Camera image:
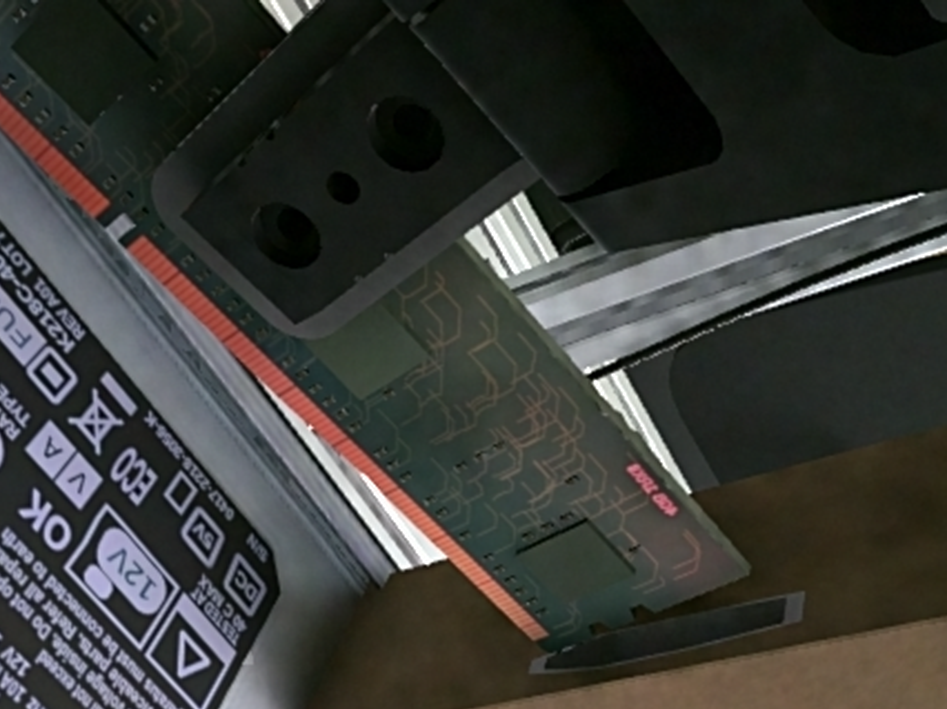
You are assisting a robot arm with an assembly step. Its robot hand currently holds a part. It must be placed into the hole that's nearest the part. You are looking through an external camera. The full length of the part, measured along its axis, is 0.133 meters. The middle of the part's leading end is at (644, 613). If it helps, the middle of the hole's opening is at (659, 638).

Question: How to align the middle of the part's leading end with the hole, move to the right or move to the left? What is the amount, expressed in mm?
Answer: left, 0.1 mm
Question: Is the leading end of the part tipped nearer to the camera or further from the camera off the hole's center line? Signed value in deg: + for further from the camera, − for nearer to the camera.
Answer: -4
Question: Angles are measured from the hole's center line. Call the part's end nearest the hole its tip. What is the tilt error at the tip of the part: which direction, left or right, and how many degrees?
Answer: Right, 10°
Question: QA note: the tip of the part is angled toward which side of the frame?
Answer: Right
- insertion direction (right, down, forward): [0.47, 0.72, 0.51]
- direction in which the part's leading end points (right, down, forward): [0.62, 0.65, 0.43]
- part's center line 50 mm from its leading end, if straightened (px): (431, 276)
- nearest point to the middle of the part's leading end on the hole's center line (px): (644, 614)
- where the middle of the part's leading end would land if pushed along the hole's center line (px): (659, 637)
